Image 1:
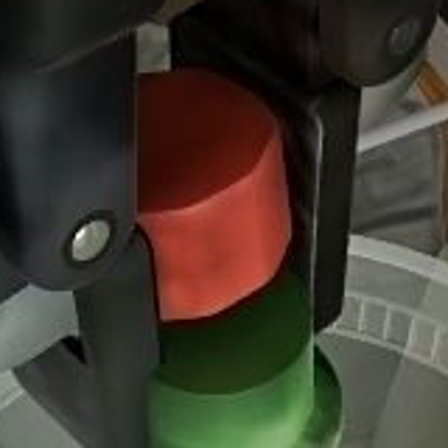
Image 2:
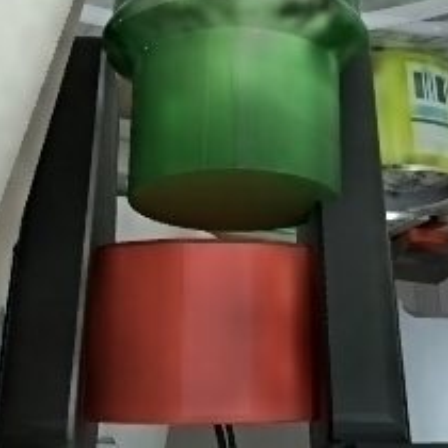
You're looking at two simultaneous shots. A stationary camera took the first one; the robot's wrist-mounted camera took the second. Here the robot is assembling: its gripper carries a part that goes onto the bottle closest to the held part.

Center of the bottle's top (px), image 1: (214, 316)
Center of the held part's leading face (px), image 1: (178, 244)
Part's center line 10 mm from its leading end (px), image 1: (164, 170)
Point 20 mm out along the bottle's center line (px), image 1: (208, 176)
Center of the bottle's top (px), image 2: (234, 204)
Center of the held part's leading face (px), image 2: (206, 251)
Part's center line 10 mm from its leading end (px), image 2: (203, 365)
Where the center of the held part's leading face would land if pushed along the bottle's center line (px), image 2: (206, 228)
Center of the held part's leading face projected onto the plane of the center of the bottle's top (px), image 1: (179, 258)
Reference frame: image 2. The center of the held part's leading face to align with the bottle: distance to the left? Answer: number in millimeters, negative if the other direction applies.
-2.7
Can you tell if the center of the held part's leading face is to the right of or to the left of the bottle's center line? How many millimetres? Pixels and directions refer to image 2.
Left, 2.7 mm
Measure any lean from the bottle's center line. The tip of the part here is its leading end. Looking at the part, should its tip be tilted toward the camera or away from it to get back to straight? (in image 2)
away
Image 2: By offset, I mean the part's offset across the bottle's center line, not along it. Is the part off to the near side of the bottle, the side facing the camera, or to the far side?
far
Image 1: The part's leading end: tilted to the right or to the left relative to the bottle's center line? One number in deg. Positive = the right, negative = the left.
5.2
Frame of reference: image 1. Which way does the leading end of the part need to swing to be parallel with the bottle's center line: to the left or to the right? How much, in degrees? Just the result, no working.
Left, 5.2°
